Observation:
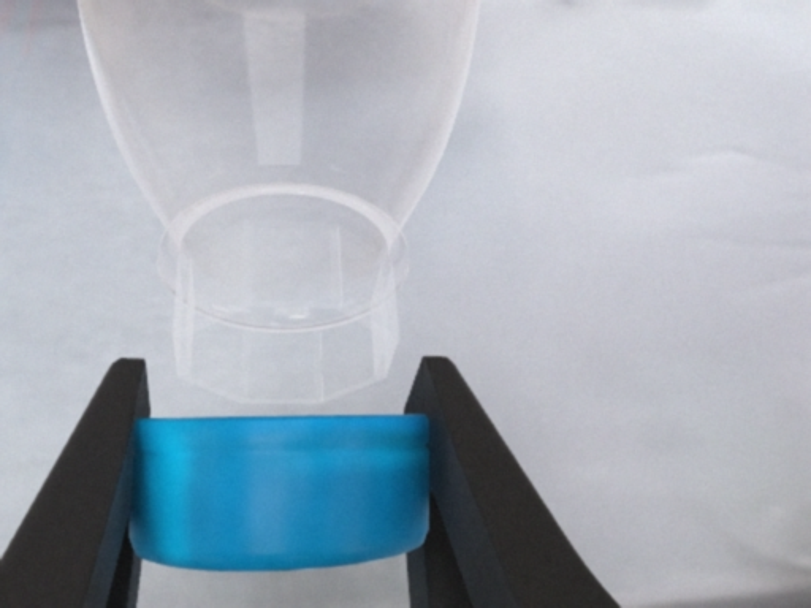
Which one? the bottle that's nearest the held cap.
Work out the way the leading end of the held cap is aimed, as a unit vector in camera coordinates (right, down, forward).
[-0.02, -0.99, 0.14]

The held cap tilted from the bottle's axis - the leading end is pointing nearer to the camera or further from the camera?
nearer

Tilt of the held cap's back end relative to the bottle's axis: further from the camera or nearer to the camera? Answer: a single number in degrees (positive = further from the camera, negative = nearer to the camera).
24

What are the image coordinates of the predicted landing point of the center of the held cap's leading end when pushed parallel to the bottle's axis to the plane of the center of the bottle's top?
(283, 357)

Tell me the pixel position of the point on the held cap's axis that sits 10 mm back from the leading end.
(283, 507)

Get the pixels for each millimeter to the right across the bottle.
8.6

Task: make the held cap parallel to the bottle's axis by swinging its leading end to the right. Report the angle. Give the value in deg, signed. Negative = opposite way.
-1

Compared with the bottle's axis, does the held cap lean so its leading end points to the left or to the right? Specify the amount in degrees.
right, 1°

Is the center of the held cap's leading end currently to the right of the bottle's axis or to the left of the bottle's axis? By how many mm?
left, 0.4 mm

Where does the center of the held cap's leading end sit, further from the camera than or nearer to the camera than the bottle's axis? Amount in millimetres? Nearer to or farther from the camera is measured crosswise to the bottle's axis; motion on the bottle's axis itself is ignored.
nearer, 0.1 mm

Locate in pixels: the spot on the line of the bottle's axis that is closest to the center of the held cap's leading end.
(287, 416)

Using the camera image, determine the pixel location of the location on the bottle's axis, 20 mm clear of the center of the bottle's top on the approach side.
(287, 526)

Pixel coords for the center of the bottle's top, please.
(286, 357)

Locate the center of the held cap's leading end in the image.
(283, 416)

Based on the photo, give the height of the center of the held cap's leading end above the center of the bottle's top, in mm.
7.5 mm

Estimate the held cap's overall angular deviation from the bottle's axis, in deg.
24°
